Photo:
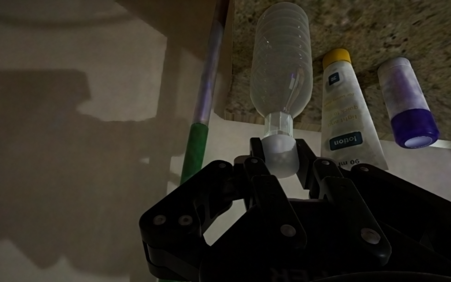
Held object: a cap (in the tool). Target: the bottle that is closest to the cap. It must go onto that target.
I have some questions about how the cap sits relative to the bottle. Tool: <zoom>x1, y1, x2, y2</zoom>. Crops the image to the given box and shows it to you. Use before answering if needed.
<zoom>220, 90, 320, 190</zoom>
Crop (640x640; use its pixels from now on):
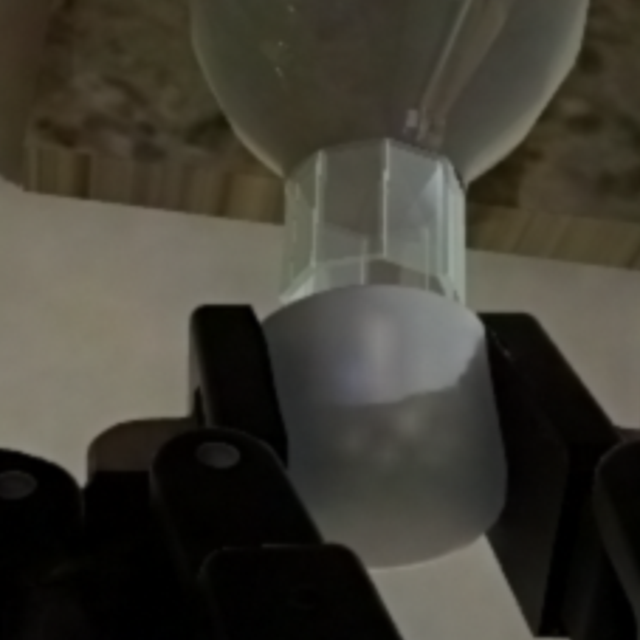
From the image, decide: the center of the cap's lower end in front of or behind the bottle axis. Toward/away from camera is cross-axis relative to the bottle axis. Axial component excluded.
in front
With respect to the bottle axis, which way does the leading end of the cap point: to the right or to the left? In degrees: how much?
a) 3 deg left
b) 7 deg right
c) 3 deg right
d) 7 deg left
d
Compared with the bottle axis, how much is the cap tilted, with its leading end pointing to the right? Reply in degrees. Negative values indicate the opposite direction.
-7
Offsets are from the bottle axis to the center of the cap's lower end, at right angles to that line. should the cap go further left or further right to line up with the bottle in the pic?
further right
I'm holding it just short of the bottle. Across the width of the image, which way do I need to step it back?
To the right.
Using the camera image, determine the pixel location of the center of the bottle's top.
[370, 304]
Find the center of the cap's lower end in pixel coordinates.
[362, 354]
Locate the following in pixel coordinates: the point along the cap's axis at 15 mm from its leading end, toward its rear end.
[375, 466]
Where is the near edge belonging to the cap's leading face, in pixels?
[364, 281]
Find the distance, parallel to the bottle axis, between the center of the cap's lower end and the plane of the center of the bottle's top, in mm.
13.7 mm
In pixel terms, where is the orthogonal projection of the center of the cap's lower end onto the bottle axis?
[367, 397]
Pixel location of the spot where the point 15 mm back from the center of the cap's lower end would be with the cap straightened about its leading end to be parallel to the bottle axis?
[358, 469]
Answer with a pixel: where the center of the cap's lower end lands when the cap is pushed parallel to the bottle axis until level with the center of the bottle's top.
[366, 259]
